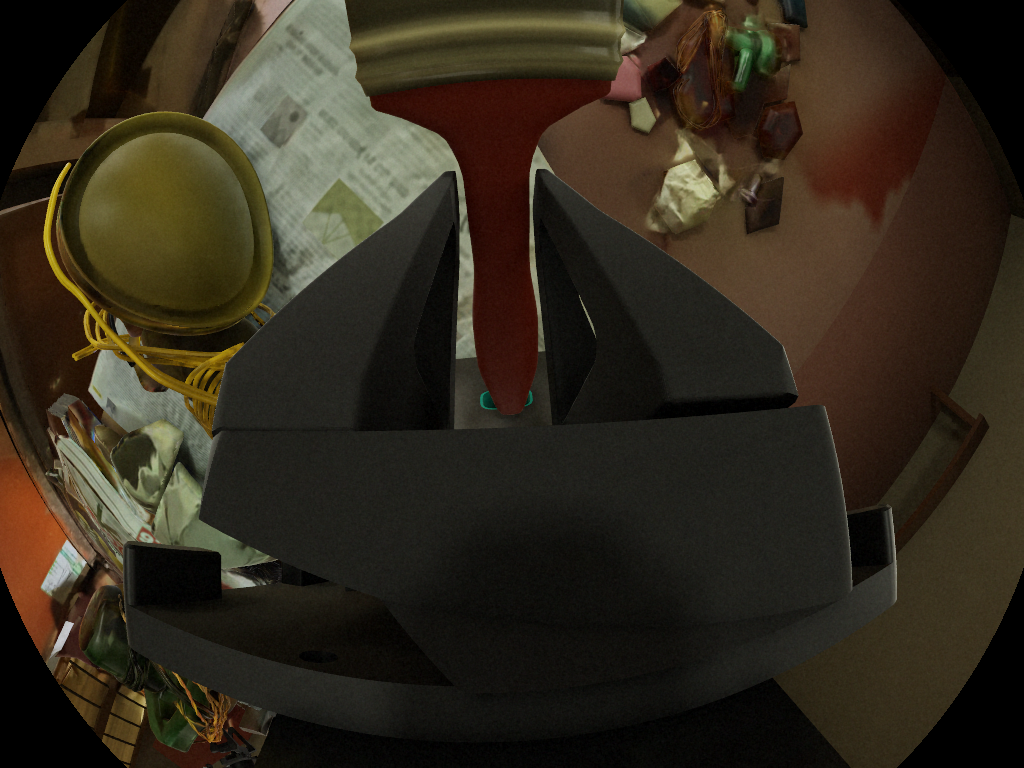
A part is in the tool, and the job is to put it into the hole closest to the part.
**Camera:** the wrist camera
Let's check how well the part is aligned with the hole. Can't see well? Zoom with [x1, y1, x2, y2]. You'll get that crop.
[420, 280, 630, 490]
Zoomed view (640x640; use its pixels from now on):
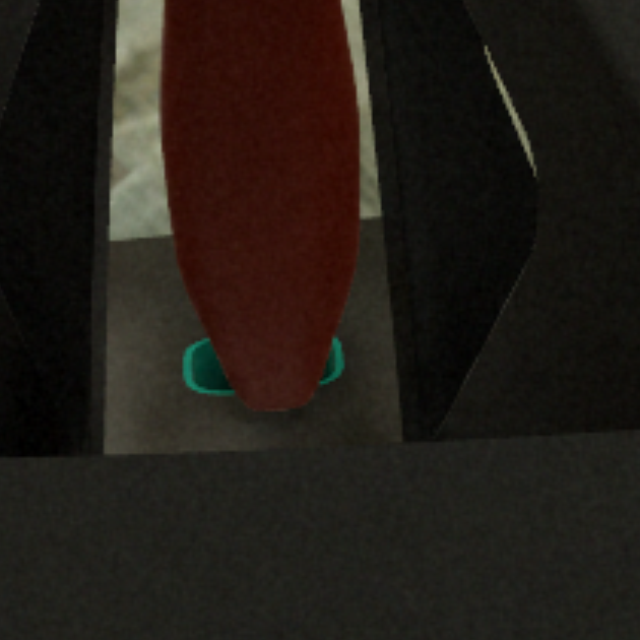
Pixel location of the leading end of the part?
[277, 402]
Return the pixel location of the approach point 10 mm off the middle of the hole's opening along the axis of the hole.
[259, 320]
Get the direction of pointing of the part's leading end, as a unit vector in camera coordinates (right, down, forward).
[0.03, 0.56, 0.83]
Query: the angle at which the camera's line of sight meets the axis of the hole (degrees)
40°
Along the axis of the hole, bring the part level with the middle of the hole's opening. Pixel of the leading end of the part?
[278, 414]
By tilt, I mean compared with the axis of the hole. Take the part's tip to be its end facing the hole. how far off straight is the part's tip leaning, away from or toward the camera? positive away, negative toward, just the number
+8°
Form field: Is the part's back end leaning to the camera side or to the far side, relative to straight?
The back end leans 8° to the camera side.
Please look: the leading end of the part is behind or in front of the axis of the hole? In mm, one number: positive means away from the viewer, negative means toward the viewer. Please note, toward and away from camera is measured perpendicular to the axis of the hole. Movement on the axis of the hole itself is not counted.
-11.2
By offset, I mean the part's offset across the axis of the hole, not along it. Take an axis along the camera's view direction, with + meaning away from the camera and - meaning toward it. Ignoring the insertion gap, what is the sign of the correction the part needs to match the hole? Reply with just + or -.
+
